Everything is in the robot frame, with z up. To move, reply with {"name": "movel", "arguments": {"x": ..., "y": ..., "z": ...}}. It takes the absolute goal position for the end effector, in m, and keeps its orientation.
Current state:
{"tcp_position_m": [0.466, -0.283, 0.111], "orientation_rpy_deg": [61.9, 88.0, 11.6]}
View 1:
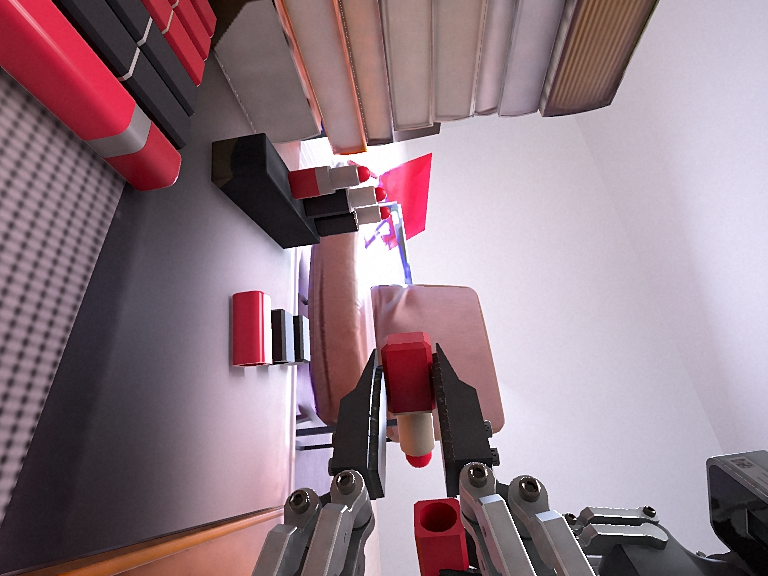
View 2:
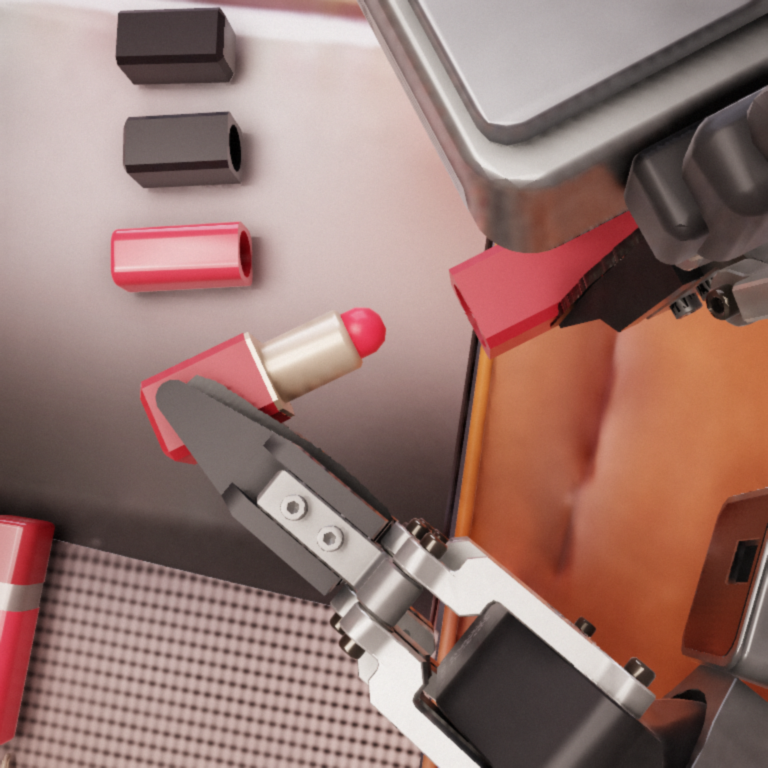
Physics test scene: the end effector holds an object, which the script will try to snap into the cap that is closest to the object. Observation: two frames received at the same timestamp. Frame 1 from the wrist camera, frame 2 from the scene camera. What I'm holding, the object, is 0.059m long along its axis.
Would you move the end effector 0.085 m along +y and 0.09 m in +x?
{"name": "movel", "arguments": {"x": 0.556, "y": -0.198, "z": 0.111}}
